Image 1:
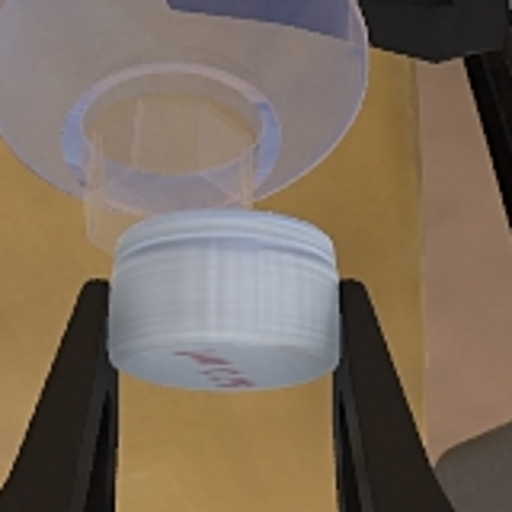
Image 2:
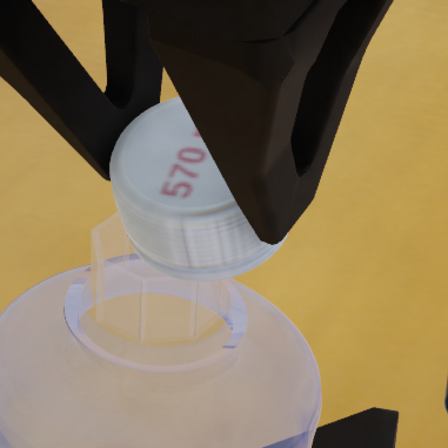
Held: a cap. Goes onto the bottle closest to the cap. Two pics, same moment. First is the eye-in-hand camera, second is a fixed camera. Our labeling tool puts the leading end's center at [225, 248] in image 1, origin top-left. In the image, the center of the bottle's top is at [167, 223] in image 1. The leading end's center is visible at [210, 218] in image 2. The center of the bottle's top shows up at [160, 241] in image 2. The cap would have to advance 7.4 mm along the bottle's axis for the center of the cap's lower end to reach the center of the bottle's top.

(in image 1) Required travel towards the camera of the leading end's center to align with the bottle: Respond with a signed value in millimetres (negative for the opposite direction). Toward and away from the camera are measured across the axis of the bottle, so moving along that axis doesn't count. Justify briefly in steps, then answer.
Image 1: leading end at [225, 248], bottle at [167, 223]
Image 2: leading end at [210, 218], bottle at [160, 241]
Let g be the gap along the axis, d the offset away from image 1's camera, and s the offset to the right in image 1
s ≈ 8.9 mm
In image 1 it looks 3.2 mm out along the axis: 0.77 g + 0.63 d - 0.02 s = 3.2
In image 2 it looks 4.8 mm out along the axis: 0.82 g - 0.47 d - 0.34 s = 4.8
Solving: g = 7.4 mm, d = -3.7 mm
Answer: -3.7
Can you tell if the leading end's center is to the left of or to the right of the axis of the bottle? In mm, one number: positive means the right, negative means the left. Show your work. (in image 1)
Leading end at [225, 248], bottle at [167, 223]
Gap along the axis ≈ 7.4 mm
Pushed straight on, it lands at [225, 210]
Its miss has a component of 57.5 px to the right
Scale that way ≈ 6.49 px/mm
Offset = 57.5 / 6.49 = 8.9 mm
Answer: 8.9
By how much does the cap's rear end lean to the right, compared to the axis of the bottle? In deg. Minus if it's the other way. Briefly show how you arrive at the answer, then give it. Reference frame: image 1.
Leading end at [225, 248]
10 mm back along its center line: [224, 313]
If it were straight, that would be at [225, 304]
The difference has a component of 0.1 px to the right
At about 7.06 px/mm, that's 0.1 / 7.06 = 0.0 mm
Its rear end leans asin(0.0 / 10) = 0° that way
Answer: 0
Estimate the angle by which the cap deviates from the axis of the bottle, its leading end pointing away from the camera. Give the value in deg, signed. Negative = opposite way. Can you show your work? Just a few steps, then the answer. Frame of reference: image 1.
Leading end at [225, 248]
10 mm back along its center line: [224, 313]
If it were straight, that would be at [225, 304]
The difference has a component of 11.9 px further from the camera
At about 3.92 px/mm, that's 11.9 / 3.92 = 3.0 mm
Its rear end leans asin(3.0 / 10) = 17° that way, so its leading end points nearer to the camera
Answer: -17
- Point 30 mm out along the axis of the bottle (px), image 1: [159, 391]
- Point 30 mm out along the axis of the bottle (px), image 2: [166, 107]
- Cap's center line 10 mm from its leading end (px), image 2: [203, 183]
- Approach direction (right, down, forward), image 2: [-0.08, 0.81, 0.58]
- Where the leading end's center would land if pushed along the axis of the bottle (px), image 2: [208, 249]
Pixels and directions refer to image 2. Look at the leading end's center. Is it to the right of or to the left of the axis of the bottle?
Right
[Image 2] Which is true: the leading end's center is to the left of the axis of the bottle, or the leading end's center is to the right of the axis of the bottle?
Right
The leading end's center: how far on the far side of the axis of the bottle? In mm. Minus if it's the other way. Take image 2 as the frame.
-2.0
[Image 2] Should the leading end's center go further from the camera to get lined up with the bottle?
Yes
